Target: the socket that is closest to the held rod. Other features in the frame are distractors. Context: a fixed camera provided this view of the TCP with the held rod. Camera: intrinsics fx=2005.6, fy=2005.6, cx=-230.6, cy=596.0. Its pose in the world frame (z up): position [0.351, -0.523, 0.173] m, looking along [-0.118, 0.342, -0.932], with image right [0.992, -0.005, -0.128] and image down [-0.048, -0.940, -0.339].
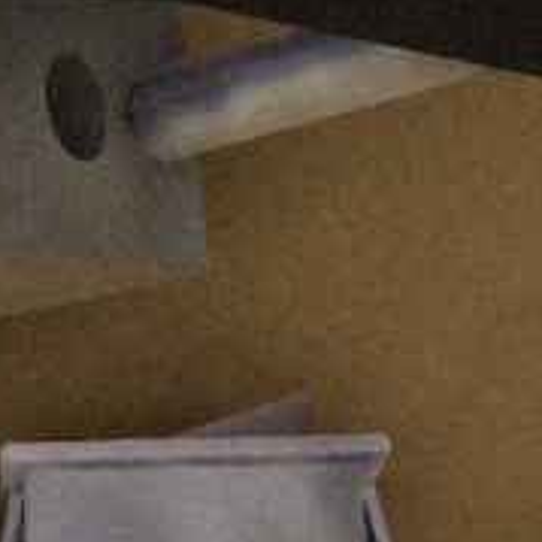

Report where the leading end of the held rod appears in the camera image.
[146, 118]

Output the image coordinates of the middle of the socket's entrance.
[76, 107]

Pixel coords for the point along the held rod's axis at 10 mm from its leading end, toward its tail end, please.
[263, 84]

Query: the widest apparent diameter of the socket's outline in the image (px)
112

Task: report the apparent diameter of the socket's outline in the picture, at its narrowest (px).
56

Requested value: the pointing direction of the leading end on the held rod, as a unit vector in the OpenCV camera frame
[-0.75, 0.10, 0.65]

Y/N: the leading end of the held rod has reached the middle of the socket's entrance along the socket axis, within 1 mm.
Yes

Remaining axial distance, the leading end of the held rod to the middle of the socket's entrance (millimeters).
0 mm

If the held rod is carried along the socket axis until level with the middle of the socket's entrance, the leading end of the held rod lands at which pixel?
[141, 119]

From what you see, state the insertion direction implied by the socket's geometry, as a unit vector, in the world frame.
[-0.82, 0.15, -0.55]

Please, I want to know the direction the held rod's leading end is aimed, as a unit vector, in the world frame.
[-0.83, 0.13, -0.55]

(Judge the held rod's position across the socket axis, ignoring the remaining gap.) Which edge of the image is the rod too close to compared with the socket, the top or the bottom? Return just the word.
bottom

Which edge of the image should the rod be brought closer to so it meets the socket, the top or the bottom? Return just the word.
top

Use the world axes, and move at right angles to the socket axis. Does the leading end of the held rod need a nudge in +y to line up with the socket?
No

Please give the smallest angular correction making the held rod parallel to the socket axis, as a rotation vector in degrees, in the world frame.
[0, -1, -1]

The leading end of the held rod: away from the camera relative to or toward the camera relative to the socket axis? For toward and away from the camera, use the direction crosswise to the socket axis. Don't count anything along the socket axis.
Away

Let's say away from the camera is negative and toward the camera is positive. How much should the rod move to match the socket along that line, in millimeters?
+9 mm
